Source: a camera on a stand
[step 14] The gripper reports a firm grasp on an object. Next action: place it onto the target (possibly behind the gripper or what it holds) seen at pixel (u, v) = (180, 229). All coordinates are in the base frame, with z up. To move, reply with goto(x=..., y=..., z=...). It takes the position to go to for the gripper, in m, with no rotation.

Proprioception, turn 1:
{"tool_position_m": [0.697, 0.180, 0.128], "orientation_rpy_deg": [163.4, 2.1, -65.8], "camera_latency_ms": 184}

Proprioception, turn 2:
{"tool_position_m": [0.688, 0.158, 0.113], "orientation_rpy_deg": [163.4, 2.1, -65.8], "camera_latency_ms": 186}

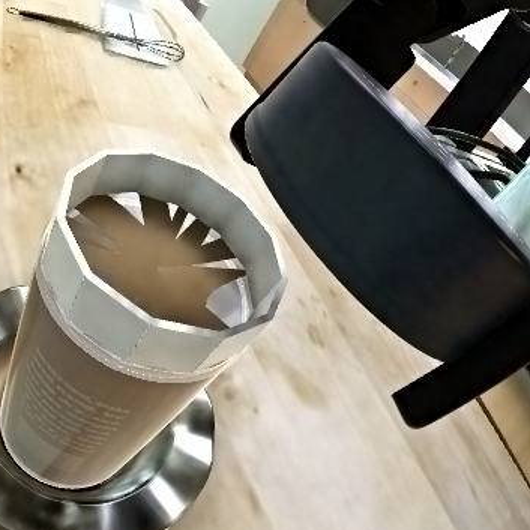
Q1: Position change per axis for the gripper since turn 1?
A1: [-0.009, -0.022, -0.015]
